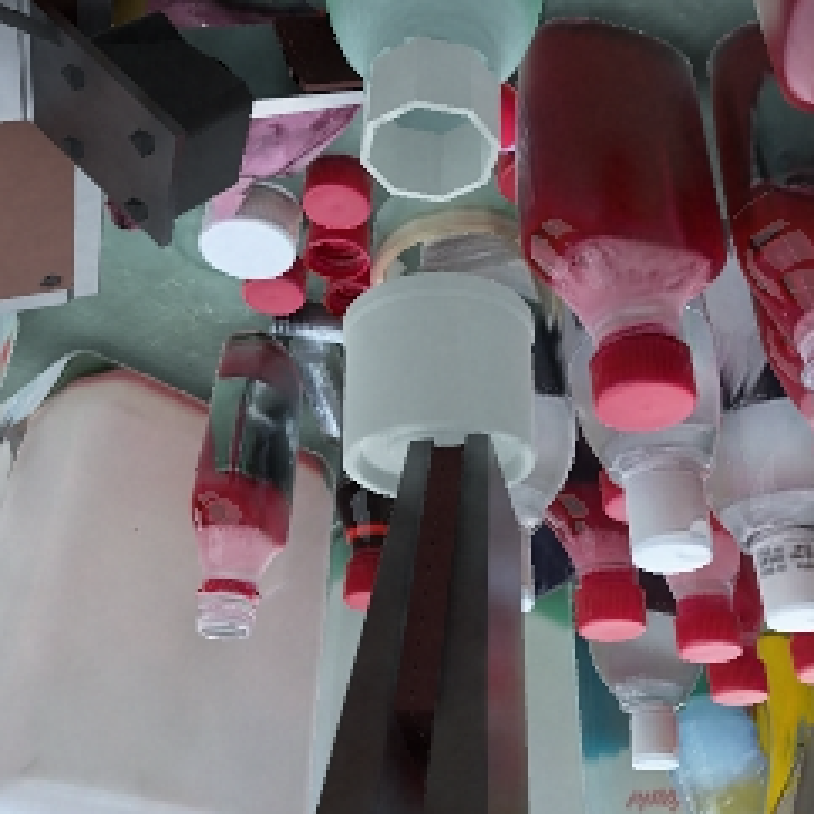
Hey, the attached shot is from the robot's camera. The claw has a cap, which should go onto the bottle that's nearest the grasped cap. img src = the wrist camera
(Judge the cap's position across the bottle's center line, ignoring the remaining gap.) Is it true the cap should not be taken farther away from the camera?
Yes
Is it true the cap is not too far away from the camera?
No
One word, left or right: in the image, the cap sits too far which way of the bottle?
right
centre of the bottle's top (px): (429, 154)
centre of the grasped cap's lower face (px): (438, 319)
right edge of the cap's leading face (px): (532, 320)
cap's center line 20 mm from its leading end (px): (439, 430)
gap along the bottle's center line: 32.3 mm
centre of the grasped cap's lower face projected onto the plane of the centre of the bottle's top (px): (441, 176)
